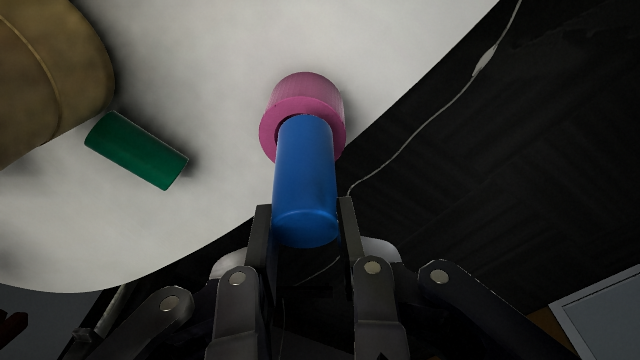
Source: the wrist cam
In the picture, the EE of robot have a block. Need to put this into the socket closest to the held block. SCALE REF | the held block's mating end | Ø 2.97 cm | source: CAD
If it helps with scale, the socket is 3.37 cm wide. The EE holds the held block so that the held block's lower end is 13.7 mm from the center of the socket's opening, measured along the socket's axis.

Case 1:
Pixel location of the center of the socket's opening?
(302, 138)

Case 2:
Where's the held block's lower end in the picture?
(305, 135)

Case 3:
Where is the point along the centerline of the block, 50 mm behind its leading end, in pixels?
(306, 210)

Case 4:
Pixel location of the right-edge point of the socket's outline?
(330, 142)

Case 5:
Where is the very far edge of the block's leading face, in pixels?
(302, 154)

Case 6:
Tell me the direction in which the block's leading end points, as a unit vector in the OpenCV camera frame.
[-0.04, -0.75, 0.66]

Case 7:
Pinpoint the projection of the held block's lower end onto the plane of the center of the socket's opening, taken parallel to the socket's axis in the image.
(306, 123)

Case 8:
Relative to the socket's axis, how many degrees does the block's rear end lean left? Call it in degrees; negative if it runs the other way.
-5

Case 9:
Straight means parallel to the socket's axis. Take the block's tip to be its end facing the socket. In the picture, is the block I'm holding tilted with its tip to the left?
Yes

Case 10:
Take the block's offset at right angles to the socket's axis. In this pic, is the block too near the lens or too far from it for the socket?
Too near

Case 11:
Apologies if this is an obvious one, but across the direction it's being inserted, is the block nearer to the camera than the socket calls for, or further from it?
nearer

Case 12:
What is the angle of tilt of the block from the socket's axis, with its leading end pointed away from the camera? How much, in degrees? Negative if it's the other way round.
-10

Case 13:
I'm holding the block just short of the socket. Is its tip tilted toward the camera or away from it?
Toward the camera.

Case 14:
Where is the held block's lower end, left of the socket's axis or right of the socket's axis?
Right

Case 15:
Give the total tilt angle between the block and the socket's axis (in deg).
11 deg
